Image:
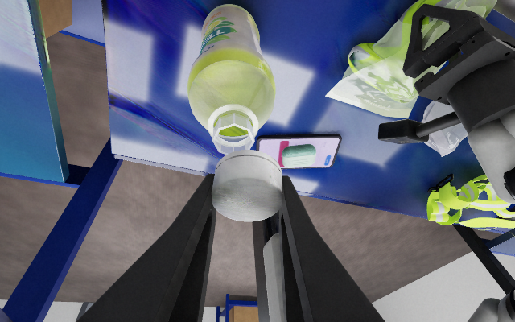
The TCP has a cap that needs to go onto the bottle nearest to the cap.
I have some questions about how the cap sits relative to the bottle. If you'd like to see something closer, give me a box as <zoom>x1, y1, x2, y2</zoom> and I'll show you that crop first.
<zoom>180, 50, 330, 200</zoom>
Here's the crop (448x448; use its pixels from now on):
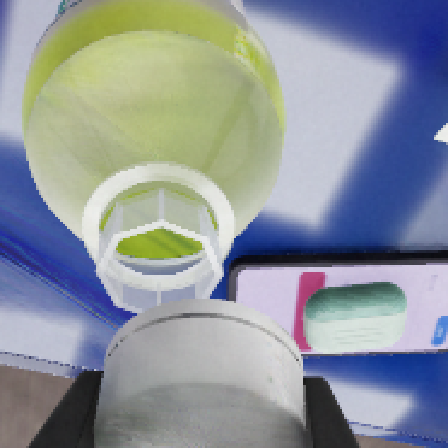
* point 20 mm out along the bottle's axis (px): (159, 343)
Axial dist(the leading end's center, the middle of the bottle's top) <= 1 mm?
no
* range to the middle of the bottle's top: 14.0 cm
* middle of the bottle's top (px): (159, 273)
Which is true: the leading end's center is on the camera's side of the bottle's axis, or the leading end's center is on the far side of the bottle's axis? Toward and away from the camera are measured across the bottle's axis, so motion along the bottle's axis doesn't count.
camera's side
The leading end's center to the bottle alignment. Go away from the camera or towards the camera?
away
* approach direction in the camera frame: [-0.08, -0.68, 0.73]
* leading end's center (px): (204, 374)
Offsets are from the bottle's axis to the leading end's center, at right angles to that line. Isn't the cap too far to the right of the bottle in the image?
Yes
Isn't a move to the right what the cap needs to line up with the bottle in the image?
No
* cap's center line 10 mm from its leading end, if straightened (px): (207, 423)
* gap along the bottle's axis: 0.0339 m
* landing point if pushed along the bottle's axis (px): (195, 245)
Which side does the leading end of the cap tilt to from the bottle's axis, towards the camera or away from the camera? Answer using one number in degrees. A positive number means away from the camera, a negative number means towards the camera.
-0.3
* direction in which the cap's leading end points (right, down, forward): [0.00, -0.68, 0.73]
